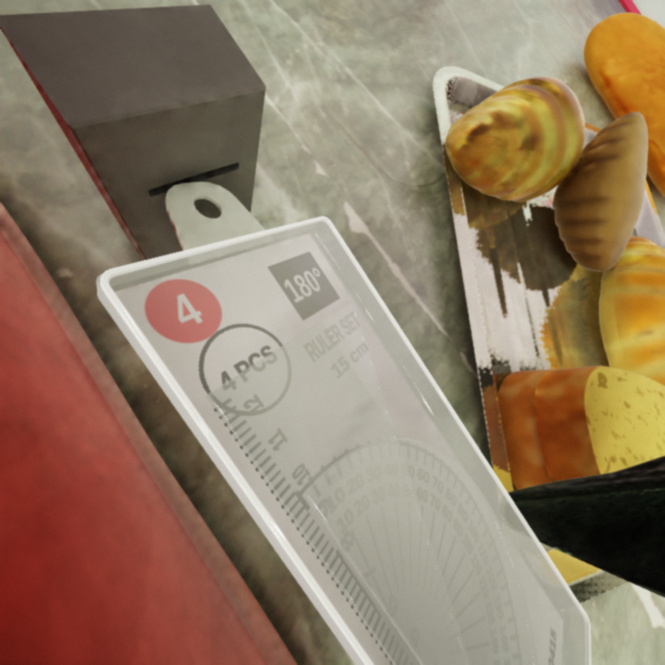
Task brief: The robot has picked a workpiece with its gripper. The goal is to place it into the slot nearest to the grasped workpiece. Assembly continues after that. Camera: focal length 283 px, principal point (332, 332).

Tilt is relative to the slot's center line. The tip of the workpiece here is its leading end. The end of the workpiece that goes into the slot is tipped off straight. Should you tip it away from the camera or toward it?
away

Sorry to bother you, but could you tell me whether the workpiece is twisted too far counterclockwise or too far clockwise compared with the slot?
Clockwise

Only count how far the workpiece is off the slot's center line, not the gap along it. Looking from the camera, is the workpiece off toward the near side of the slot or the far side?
Near side

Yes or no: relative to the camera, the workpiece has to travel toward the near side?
No

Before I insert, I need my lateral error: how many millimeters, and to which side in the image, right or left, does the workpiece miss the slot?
2 mm, left

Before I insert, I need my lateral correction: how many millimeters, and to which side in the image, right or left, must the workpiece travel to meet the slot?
2 mm, right
